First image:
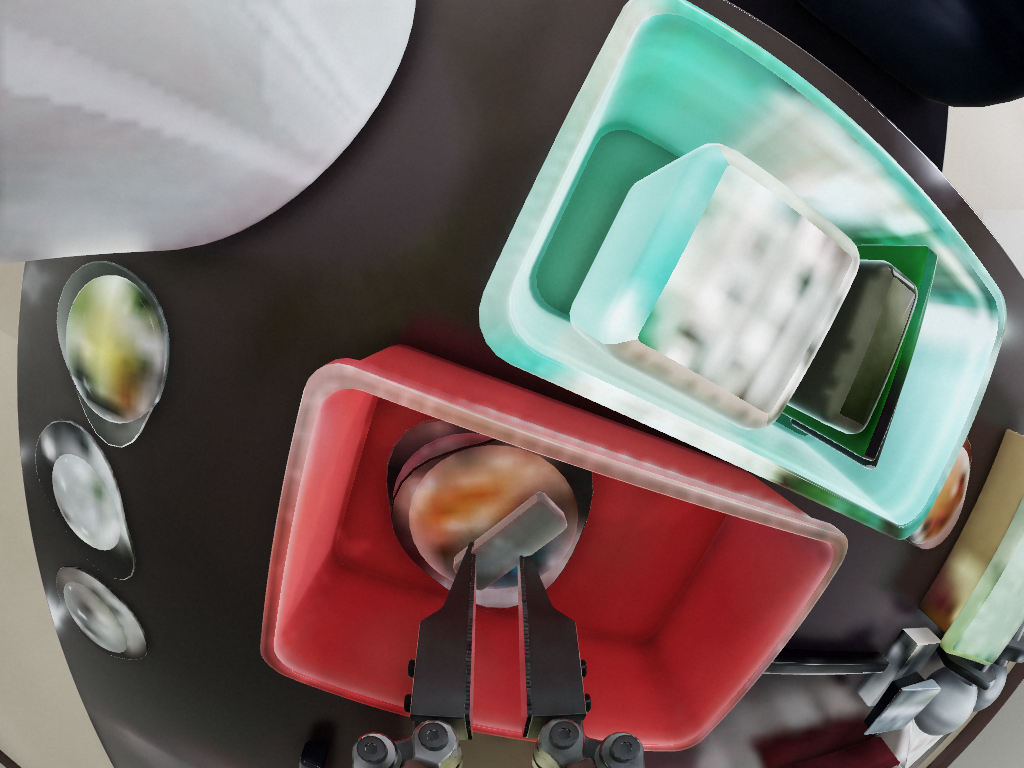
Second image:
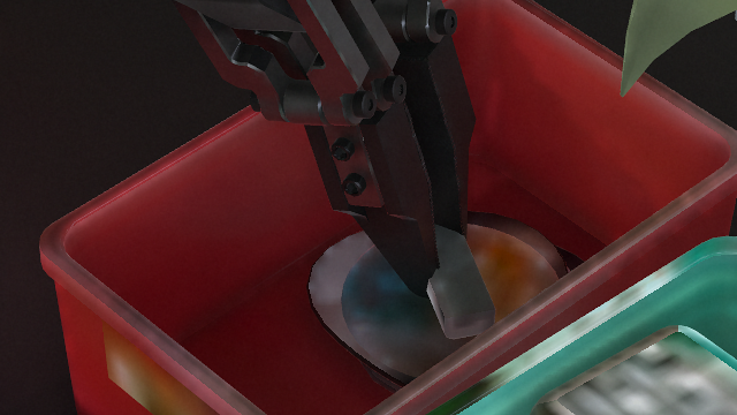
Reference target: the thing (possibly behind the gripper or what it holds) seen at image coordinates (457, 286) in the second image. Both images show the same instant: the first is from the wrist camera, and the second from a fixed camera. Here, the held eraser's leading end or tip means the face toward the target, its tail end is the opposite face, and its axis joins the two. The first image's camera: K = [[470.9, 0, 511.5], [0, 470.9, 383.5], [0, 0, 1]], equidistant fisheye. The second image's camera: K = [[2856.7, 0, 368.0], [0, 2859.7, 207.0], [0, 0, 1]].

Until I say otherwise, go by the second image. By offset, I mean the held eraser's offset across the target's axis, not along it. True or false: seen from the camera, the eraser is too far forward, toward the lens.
True
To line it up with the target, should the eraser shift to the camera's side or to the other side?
the other side
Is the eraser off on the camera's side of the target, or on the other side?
the camera's side
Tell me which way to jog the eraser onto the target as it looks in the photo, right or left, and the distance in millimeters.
Right, 2 millimeters
